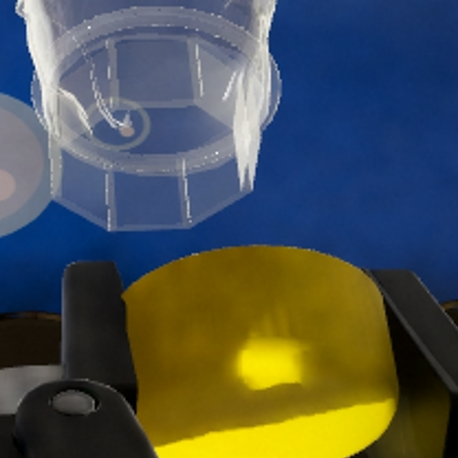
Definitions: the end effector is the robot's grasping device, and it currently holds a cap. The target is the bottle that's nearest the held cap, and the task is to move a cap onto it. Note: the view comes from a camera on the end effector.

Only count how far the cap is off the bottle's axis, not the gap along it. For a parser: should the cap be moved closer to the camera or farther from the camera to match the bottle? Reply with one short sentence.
It should be moved closer to the camera.

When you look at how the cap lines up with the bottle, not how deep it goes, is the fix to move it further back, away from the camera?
No

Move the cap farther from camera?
No

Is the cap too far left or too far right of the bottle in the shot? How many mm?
Right, 10.0 mm

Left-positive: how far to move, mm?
10.0 mm

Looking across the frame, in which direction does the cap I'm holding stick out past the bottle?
To the right.
